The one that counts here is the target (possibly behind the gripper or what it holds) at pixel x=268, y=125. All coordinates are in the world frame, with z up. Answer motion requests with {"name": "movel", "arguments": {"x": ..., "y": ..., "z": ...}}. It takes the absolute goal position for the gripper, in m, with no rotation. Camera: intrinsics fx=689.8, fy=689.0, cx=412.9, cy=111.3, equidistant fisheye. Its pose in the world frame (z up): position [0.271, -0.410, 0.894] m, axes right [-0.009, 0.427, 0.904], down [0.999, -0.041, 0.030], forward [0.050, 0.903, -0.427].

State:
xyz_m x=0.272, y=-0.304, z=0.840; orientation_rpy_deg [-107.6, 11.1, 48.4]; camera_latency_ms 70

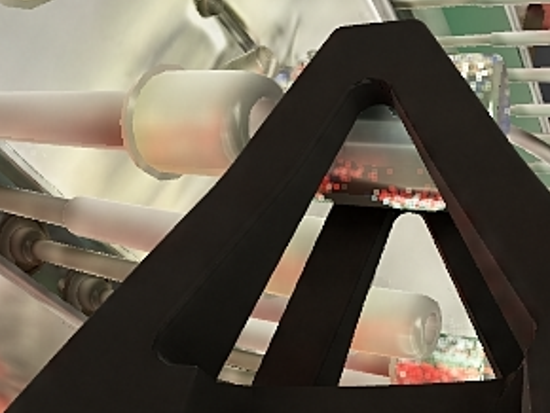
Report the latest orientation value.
[-107.6, 11.1, 48.4]
